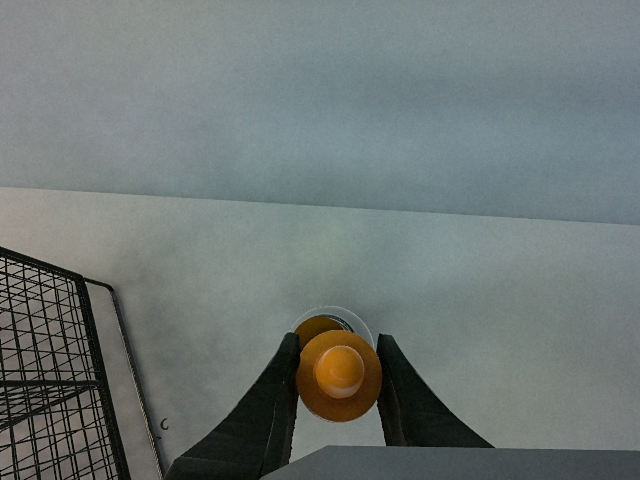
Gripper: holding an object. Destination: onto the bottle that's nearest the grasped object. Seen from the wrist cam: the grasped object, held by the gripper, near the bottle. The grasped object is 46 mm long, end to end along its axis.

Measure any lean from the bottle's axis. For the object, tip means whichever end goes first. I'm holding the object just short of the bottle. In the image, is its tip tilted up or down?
Down

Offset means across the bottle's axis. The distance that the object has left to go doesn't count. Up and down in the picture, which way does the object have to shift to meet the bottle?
Up

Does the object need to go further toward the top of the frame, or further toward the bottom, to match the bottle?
Further toward the top

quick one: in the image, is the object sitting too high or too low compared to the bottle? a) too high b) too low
b

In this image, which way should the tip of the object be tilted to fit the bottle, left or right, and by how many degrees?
Right, 5 degrees

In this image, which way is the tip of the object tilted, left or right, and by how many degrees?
Left, 5 degrees

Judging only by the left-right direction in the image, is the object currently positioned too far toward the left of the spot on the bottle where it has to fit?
No
